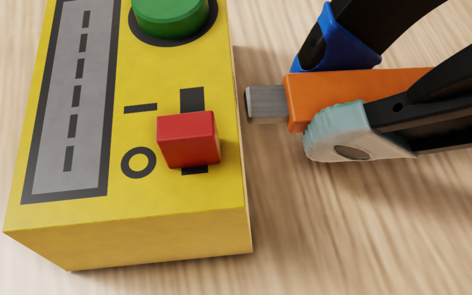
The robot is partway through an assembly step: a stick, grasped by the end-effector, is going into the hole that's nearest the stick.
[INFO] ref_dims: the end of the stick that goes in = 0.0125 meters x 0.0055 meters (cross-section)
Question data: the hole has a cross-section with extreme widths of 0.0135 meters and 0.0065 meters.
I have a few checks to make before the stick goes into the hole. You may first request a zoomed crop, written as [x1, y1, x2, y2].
[190, 0, 390, 200]
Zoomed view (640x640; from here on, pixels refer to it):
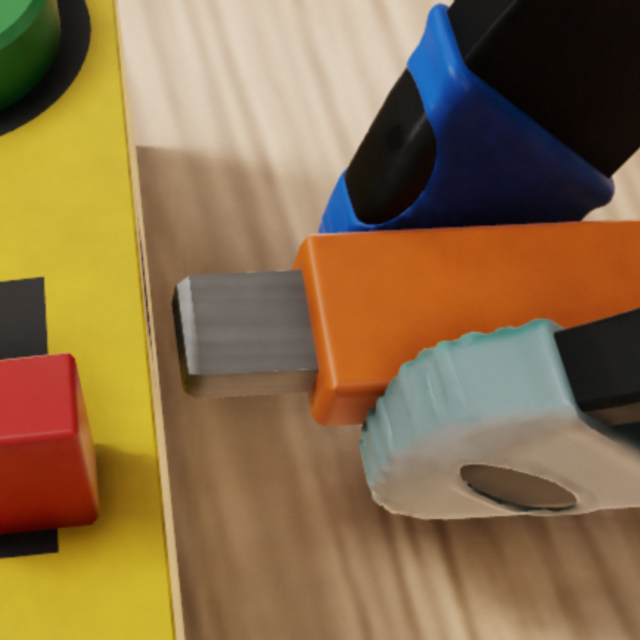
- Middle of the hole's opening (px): (144, 286)
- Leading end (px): (178, 337)
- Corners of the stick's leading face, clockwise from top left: (174, 274), (188, 378), (182, 400), (169, 299)
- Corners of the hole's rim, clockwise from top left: (137, 215), (142, 257), (152, 357), (147, 318)
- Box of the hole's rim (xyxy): [137, 215, 152, 357]
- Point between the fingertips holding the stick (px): (362, 385)
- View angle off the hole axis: 89°
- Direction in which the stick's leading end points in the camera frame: [-0.99, 0.07, -0.12]
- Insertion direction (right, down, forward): [-0.99, 0.11, 0.03]
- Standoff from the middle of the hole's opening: 3.2 mm
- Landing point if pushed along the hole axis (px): (149, 340)

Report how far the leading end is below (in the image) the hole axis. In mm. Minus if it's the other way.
6.1

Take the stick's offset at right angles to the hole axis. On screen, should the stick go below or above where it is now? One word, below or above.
above

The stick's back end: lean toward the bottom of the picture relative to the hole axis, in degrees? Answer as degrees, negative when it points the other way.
3

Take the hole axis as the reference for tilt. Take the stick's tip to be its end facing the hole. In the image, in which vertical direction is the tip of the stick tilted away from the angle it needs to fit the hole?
Up

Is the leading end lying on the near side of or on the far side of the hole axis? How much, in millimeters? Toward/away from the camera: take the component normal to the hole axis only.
Can't tell exactly from this view: somewhere between 34.0 mm to the near side and 6.0 mm to the near side. I'd look again from closer, or from another side.

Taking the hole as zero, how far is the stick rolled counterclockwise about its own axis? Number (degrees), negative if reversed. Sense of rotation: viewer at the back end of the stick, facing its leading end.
8

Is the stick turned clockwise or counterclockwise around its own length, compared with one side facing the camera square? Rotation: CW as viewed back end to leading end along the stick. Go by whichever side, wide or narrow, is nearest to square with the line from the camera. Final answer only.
Clockwise

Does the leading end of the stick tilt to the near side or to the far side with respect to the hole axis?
Near side

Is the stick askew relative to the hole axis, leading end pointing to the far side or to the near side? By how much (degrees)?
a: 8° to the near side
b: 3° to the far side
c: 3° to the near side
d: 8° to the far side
a
